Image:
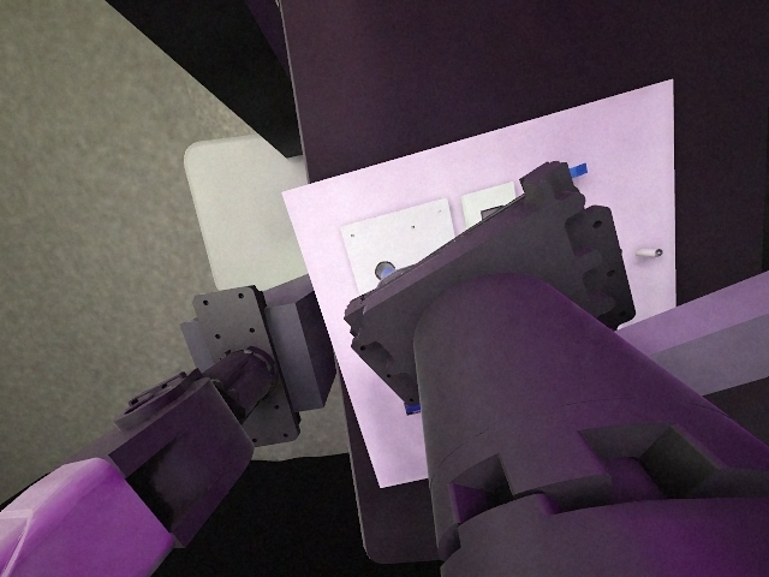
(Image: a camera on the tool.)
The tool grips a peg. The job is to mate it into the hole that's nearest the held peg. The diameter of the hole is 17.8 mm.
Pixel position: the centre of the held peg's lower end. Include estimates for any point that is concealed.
(389, 275)

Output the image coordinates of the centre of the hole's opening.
(385, 271)

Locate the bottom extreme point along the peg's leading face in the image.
(389, 283)

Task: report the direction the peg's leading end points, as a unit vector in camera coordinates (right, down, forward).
[-0.13, -0.36, 0.93]

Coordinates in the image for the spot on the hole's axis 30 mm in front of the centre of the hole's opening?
(385, 275)

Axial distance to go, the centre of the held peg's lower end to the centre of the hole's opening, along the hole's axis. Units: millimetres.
Unclear from nearly end-on: about 13 to 38 mm. A side view would settle it.

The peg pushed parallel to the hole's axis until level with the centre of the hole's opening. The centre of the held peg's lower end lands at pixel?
(389, 271)

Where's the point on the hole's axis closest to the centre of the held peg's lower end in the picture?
(385, 274)
